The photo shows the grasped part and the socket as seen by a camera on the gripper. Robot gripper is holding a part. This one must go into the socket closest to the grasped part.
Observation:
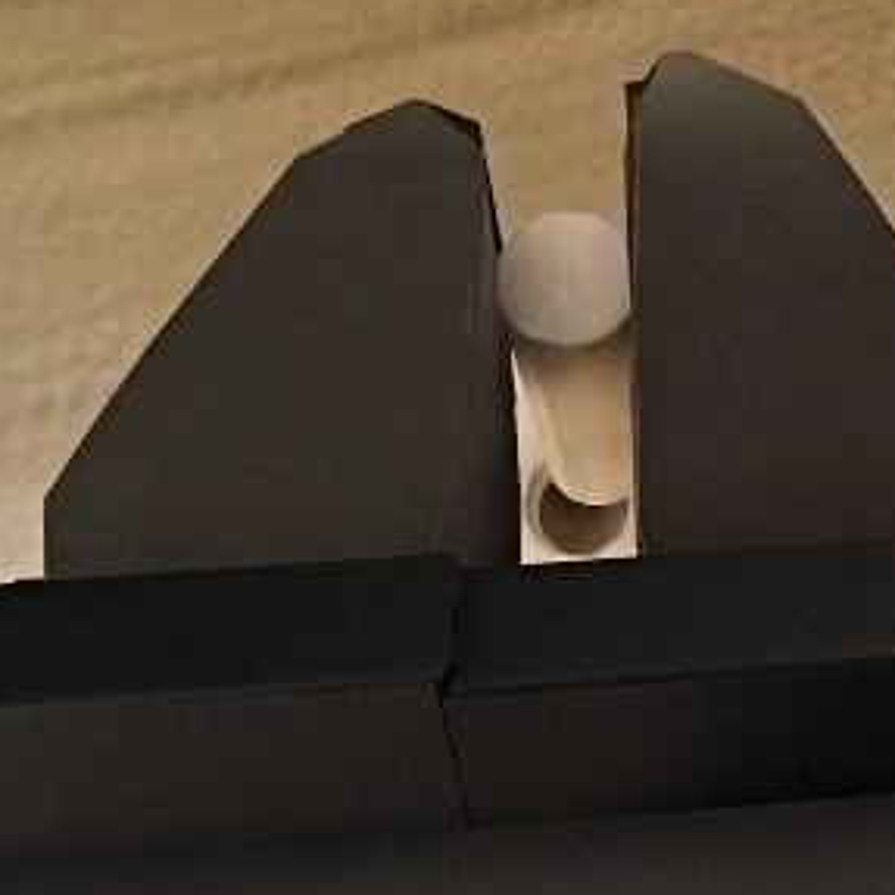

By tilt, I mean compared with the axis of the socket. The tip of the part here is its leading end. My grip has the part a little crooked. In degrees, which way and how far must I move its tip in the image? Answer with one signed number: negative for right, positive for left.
2°

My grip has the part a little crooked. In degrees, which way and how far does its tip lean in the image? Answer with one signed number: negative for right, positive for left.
-2°

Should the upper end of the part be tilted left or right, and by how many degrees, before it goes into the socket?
Right, 2 degrees

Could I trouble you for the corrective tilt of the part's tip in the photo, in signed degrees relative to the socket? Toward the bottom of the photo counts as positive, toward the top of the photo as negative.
-10°

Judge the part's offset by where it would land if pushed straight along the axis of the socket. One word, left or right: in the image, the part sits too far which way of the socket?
right

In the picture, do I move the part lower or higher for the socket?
Move it lower in the picture.

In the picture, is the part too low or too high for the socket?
It's too high in the picture.
